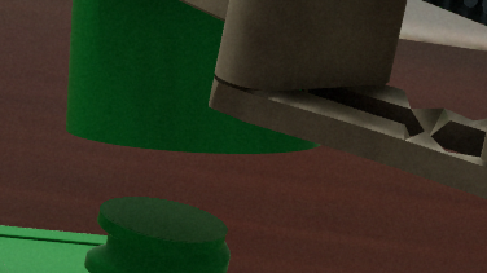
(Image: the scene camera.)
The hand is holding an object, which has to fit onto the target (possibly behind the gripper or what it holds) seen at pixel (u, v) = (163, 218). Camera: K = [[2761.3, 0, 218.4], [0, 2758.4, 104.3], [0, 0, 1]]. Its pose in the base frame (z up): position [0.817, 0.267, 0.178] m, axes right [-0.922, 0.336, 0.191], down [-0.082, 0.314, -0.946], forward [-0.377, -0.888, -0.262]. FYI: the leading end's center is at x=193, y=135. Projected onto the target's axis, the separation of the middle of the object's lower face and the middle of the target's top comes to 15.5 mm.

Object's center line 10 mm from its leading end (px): x=197, y=74
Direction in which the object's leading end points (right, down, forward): [-0.06, 0.99, 0.12]
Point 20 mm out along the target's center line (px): x=186, y=104
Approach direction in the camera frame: [-0.19, 0.95, 0.26]
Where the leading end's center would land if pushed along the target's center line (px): x=176, y=223

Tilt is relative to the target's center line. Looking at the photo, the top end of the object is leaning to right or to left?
left

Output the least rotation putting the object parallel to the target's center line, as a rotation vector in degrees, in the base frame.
[-11, -4, 0]

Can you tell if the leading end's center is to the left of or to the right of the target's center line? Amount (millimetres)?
Right, 2.2 mm

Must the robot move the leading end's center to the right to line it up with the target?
No

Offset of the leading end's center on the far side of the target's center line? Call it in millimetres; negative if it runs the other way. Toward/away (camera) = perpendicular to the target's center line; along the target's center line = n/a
-1.3

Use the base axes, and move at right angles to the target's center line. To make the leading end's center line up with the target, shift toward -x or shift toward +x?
+x

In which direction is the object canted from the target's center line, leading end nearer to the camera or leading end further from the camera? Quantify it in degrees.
Nearer, 8°

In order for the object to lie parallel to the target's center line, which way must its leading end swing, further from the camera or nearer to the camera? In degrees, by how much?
Further, 8°
